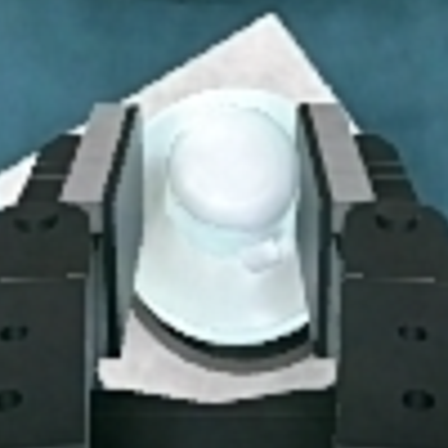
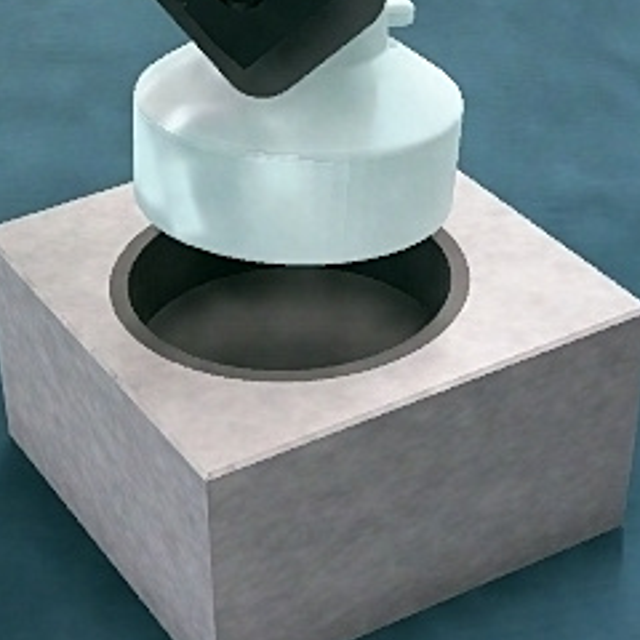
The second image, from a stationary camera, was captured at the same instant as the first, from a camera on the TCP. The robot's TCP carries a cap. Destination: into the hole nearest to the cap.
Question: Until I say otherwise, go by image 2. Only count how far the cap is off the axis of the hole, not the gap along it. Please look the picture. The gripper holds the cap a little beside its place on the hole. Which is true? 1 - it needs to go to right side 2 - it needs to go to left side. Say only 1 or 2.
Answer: 2
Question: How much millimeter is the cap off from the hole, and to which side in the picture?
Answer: 0.7 mm to the right
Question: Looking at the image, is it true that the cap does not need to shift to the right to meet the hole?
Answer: Yes
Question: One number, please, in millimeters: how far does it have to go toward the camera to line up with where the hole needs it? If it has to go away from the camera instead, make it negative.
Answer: +2.2 mm
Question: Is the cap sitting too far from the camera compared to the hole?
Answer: Yes
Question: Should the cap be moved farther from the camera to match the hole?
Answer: No
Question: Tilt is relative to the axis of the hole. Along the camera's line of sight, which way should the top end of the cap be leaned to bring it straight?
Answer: Toward the camera
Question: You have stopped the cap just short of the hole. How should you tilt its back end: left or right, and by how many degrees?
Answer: Left, 3.8°
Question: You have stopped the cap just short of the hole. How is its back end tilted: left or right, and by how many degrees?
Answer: Right, 3.8°
